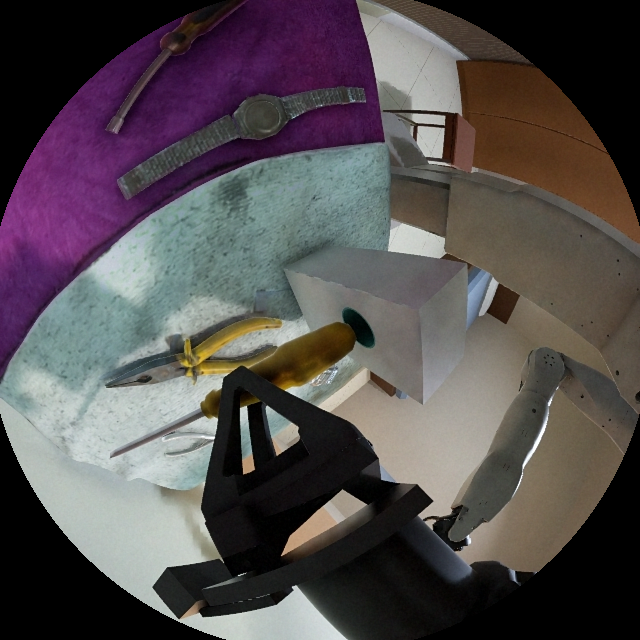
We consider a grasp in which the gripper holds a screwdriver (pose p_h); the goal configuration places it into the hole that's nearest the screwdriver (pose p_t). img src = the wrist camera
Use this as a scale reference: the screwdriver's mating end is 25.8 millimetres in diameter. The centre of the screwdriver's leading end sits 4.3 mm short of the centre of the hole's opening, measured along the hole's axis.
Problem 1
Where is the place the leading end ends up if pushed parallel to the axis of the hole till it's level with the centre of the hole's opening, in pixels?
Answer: (357, 327)

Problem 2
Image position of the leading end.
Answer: (352, 331)

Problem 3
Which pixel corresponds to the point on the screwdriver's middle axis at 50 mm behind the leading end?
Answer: (276, 373)

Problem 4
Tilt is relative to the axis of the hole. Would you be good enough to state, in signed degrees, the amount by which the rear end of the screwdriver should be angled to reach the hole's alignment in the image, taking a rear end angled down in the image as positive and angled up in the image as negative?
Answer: +6°

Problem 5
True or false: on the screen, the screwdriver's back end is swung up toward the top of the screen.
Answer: True

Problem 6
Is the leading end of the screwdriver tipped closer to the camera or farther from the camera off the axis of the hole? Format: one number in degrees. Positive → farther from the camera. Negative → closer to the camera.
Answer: -11

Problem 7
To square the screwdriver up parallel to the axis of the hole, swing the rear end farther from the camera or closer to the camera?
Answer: closer

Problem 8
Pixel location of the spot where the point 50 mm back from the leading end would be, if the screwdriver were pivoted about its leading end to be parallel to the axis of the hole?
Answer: (280, 382)

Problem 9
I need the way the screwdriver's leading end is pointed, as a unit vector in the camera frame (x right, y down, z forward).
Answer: [0.87, -0.48, 0.12]

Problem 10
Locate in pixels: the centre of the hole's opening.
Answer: (357, 328)
